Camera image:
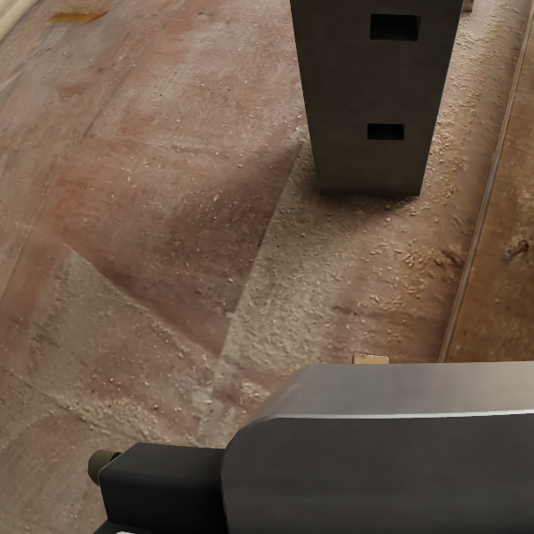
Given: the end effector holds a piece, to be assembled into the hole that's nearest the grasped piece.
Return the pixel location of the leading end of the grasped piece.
[369, 356]
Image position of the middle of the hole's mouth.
[386, 132]
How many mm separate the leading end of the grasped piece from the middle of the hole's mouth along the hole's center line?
106.3 mm
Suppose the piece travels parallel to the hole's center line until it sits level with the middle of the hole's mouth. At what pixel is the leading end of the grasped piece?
[371, 117]
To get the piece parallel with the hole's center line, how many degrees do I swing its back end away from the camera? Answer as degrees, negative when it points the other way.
1
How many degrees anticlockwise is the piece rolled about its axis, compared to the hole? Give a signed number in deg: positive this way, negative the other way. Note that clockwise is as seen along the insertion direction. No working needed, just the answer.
-6
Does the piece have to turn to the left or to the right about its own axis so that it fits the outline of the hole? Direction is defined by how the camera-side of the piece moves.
left
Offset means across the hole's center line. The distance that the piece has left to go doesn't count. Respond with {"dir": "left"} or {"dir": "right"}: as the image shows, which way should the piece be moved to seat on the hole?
{"dir": "right"}
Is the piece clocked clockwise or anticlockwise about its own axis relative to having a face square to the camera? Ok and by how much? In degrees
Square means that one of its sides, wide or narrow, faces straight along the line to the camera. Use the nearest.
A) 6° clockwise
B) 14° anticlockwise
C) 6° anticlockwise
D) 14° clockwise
A
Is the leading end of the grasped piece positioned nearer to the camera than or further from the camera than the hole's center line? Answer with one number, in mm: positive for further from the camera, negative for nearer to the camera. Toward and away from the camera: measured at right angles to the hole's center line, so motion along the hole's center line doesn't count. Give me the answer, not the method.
-11.3
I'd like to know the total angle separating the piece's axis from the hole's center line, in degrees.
1
